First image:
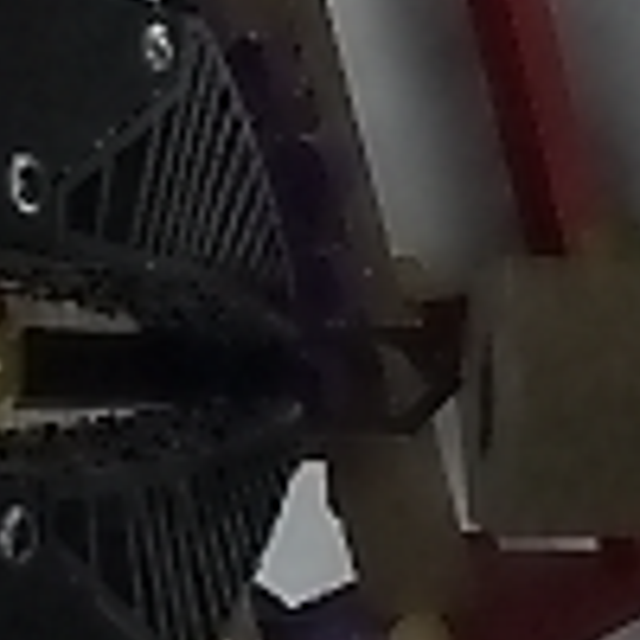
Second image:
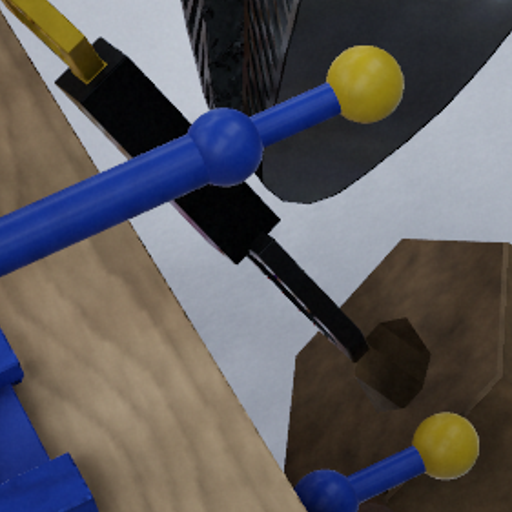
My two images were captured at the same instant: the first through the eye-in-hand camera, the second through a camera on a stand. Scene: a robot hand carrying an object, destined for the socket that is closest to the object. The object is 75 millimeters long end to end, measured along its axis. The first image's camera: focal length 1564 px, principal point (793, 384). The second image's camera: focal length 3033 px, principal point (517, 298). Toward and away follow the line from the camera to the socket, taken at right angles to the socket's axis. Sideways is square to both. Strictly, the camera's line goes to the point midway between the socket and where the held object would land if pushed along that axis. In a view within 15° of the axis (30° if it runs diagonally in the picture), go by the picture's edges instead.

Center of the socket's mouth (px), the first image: (485, 396)
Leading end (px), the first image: (460, 384)
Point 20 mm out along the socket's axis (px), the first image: (338, 394)
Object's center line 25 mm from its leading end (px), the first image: (279, 377)
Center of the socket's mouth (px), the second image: (392, 364)
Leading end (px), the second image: (362, 355)
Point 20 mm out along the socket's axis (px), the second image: (283, 287)
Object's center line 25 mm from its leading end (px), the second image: (246, 233)
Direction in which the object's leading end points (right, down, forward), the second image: [0.55, 0.62, 0.57]
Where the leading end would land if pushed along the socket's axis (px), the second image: (379, 367)
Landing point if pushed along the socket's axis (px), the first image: (483, 384)
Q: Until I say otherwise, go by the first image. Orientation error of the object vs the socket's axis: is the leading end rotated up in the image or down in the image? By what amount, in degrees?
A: 1 degree down
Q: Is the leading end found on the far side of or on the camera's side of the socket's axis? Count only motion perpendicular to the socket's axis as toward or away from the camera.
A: Far side
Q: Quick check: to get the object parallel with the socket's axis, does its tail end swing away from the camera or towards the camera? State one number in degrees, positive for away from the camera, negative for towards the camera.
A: 9
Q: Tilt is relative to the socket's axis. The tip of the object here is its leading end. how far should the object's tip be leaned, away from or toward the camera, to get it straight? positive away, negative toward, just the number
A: -9°
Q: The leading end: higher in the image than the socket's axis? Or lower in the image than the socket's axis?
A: Higher
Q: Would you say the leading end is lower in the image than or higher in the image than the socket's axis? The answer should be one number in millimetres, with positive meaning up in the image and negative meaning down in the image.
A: 1.7
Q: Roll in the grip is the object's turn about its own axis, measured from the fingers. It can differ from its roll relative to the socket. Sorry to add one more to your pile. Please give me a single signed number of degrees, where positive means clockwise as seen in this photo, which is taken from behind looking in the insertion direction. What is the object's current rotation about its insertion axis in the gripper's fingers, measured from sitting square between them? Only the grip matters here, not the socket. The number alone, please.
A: -11
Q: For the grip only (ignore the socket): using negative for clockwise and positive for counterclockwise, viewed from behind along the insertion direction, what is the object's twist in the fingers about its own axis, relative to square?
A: 11°
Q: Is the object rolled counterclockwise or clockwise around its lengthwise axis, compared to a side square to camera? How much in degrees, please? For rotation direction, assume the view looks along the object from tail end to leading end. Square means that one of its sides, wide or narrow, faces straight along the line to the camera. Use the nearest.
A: Unclear from this view: probably between 4 degrees counterclockwise and 32 degrees counterclockwise. I'd look again from closer, or from another side.
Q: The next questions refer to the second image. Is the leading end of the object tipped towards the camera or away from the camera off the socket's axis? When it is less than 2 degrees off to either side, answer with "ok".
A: ok
